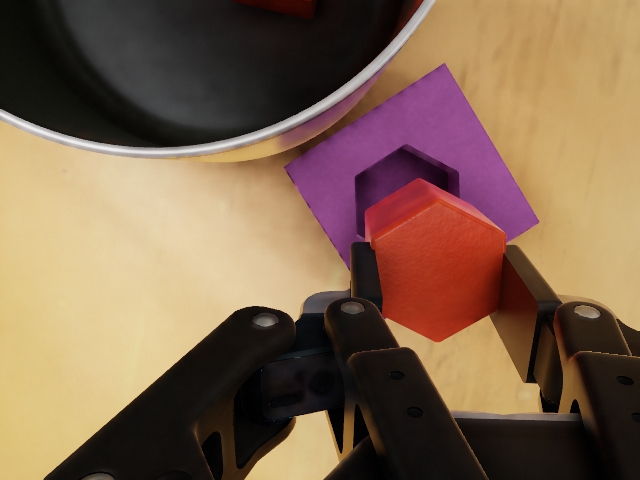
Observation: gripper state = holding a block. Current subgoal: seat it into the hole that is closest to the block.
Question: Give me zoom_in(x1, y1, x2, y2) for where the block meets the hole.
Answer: zoom_in(260, 110, 590, 440)
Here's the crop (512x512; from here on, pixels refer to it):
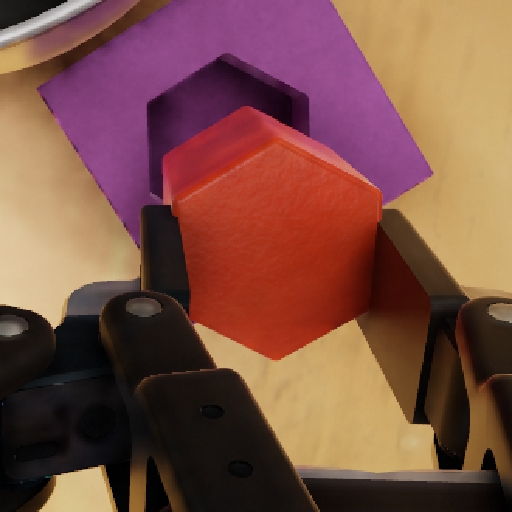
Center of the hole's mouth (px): (229, 146)
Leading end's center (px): (246, 198)
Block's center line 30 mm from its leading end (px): (268, 238)
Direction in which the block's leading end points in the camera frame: [0.03, -0.25, 0.97]
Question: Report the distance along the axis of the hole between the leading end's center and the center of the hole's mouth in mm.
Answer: Can't tell exactly from nearly end-on: about 2 to 24 mm. A side view would settle it.
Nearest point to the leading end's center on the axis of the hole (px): (237, 148)
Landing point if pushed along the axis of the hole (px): (237, 194)
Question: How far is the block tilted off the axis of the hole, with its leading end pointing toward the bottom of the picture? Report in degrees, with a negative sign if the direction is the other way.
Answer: -8.6
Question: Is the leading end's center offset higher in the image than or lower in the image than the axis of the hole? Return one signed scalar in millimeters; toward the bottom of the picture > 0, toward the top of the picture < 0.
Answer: 11
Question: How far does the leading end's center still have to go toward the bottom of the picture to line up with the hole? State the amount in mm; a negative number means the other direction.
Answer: -11
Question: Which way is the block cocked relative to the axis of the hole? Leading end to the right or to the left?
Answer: Right
